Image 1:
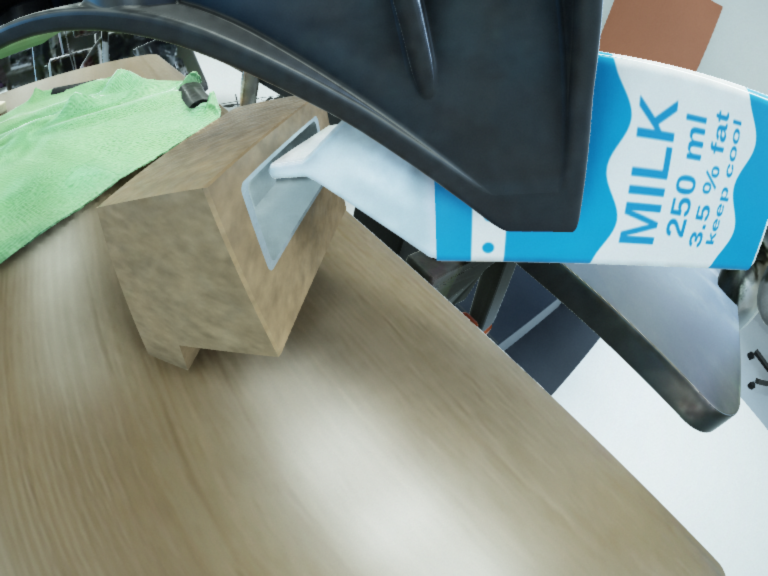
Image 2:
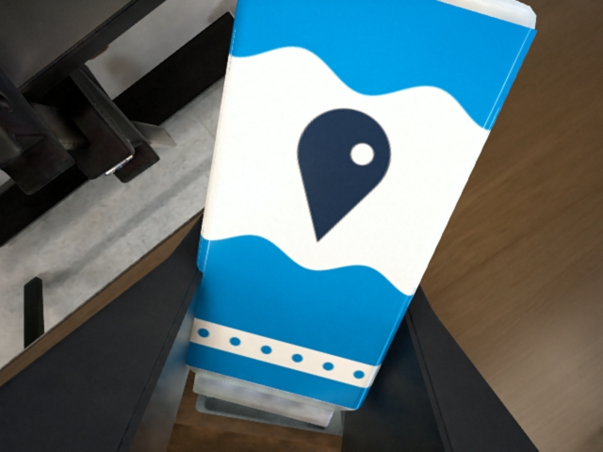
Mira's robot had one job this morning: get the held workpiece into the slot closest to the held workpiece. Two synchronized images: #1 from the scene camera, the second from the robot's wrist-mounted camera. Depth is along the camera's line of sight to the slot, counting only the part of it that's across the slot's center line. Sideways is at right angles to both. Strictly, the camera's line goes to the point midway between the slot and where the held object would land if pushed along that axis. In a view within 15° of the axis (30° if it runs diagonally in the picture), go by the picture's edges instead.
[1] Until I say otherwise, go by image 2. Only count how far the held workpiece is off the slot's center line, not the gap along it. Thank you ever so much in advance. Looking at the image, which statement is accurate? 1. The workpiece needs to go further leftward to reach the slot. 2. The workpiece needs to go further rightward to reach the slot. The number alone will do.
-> 2
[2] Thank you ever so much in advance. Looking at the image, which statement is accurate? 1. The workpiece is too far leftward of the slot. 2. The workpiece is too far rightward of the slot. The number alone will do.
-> 1
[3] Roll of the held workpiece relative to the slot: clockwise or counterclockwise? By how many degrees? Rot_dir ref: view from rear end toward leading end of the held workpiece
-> 7° clockwise
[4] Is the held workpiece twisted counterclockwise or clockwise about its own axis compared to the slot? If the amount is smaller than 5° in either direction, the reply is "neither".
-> Clockwise
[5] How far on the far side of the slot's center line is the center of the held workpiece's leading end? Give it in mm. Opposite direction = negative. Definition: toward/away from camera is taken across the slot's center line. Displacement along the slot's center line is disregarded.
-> -7.2
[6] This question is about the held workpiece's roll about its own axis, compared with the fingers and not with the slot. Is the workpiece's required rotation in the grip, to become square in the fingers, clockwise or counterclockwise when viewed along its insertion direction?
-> Counterclockwise
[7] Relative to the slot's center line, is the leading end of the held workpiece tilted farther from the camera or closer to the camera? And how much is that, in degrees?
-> 0°
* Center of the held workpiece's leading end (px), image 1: (302, 147)
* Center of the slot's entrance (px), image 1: (295, 180)
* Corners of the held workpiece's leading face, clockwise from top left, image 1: (266, 164), (325, 124), (327, 135), (269, 180)
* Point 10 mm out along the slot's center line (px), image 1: (337, 177)
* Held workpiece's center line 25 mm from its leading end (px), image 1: (412, 139)
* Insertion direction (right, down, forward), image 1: [-0.98, -0.02, 0.20]
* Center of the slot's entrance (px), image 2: (275, 395)
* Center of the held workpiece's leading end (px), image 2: (260, 407)
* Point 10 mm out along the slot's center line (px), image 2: (284, 371)
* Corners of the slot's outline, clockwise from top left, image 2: (213, 361), (338, 382), (343, 433), (202, 410)
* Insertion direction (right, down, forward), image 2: [-0.26, 0.84, 0.47]
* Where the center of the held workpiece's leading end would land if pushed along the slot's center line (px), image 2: (259, 411)
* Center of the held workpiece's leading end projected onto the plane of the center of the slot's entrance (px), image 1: (296, 147)
